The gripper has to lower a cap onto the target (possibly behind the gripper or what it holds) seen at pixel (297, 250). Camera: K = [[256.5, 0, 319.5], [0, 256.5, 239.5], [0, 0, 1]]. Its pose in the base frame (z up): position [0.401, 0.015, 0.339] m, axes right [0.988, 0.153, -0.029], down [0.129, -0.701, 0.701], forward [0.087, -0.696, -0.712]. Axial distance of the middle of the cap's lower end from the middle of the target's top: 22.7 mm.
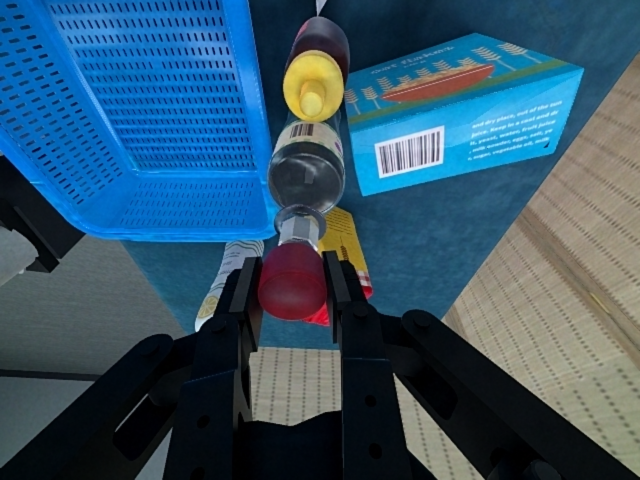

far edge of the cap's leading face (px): (291, 291)
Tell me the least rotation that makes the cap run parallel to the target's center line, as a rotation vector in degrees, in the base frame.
[14, -4, 0]
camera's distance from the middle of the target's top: 15.1 cm
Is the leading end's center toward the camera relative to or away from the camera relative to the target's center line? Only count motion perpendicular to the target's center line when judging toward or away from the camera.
toward
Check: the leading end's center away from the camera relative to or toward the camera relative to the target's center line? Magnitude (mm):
11.8 mm toward
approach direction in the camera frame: [0.03, -0.70, 0.71]
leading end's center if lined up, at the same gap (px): (293, 282)
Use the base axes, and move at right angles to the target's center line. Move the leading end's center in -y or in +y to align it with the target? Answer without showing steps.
-y
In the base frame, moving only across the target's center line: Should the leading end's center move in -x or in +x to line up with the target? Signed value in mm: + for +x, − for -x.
+0.8
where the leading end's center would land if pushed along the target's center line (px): (297, 236)
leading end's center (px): (293, 268)
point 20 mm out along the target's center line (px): (293, 278)
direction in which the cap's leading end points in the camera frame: [-0.07, -0.51, 0.86]
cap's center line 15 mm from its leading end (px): (292, 288)
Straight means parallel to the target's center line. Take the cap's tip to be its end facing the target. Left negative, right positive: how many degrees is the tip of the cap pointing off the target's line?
-3.8°
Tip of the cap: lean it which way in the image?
Right
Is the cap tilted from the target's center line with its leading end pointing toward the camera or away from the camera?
away
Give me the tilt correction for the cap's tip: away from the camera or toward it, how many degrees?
Toward the camera, 14.4°
